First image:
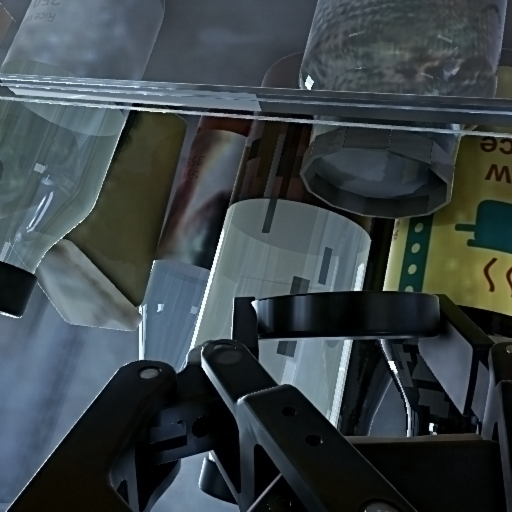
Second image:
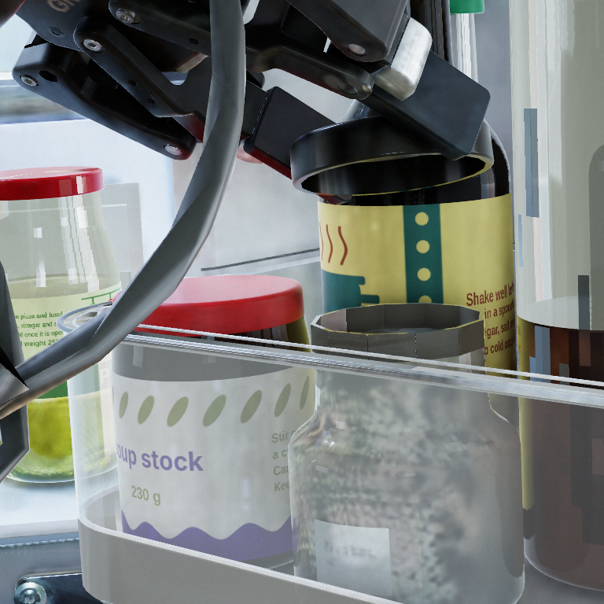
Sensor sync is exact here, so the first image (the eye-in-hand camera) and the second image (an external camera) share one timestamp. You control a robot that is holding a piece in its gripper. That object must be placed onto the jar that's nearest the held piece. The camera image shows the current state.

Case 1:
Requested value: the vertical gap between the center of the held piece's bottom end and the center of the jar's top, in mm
42.5
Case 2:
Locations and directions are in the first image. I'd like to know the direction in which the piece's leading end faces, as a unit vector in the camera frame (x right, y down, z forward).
[-0.02, -0.98, 0.18]
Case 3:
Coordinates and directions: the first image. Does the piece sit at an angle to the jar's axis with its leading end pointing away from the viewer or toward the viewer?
Toward
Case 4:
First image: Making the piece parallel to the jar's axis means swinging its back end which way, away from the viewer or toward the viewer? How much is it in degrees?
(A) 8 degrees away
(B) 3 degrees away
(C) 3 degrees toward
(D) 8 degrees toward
D
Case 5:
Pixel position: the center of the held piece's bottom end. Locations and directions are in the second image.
(393,175)
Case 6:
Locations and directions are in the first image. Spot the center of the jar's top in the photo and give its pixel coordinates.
(373,188)
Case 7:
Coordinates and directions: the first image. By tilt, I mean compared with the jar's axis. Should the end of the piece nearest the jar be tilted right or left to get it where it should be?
right
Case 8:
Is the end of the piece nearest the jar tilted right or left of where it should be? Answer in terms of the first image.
left
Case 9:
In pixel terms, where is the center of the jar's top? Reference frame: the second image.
(398,317)
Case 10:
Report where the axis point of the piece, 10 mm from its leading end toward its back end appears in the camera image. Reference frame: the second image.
(389,142)
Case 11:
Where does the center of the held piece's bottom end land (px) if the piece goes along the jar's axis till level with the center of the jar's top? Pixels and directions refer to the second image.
(398,319)
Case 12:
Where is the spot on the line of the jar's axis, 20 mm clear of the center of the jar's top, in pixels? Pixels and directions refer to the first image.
(362,240)
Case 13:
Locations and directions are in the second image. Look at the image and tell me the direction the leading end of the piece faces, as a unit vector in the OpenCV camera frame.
[0.10, 0.99, -0.11]
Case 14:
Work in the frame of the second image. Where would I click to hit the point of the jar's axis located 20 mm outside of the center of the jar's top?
(395,250)
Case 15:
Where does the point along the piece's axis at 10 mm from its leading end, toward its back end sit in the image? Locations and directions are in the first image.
(343,332)
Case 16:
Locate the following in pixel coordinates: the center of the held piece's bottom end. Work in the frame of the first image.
(341,300)
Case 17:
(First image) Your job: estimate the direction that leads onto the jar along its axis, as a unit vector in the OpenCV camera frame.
[0.25, -0.93, 0.28]
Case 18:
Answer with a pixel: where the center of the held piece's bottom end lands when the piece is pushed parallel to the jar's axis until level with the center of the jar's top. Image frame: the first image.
(366,183)
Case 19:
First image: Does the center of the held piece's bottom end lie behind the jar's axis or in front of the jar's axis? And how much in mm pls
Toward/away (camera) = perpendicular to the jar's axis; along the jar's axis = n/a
2.6 mm in front
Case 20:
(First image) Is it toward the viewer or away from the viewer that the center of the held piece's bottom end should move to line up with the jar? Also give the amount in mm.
2.6 mm away
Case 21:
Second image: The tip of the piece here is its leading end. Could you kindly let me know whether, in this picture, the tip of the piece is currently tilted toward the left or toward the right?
The tip is tilted toward the right.
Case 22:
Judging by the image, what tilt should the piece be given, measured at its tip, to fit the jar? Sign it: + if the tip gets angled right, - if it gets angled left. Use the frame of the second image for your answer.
-4°
